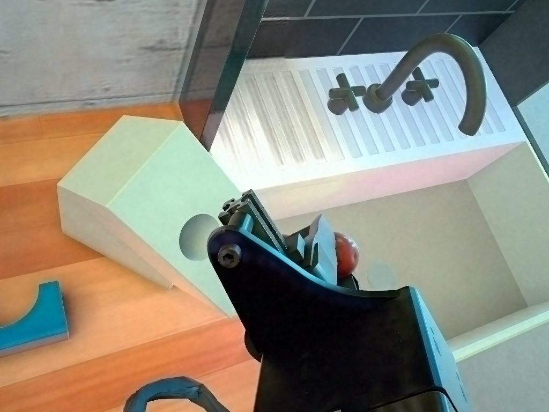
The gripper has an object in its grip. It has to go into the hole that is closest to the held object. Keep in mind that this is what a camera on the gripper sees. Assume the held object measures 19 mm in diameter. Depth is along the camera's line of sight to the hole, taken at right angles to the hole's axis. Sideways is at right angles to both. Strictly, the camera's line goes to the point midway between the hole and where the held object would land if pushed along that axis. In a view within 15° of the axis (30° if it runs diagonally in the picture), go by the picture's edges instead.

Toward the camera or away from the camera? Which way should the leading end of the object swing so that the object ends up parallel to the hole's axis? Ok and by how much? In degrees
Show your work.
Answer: If it were straight, the object would be seen about 38° from end-on
It's seen about 46° from end-on
Its rear end leans 46 - 38 = 8° away from the camera, so its leading end points toward the camera
=> 8 degrees away
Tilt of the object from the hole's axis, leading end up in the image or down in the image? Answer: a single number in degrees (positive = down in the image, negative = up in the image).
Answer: +12
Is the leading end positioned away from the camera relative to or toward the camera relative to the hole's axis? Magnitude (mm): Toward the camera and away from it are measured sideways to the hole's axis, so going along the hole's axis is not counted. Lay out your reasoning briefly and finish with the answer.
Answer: Leading end at (217, 244), hole at (200, 237)
Gap along the axis ≈ 11.3 mm
Pushed straight in, it lands at (204, 239)
Its miss has a component of 4.1 px away from the camera
Scale that way ≈ 1.68 px/mm
Offset = 4.1 / 1.68 = 2.4 mm
=> 2.4 mm away
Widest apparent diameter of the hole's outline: 49 px
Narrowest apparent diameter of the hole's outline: 40 px
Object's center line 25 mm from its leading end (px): (258, 248)
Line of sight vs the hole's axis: 36 degrees
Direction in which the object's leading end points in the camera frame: [-0.79, -0.02, 0.61]
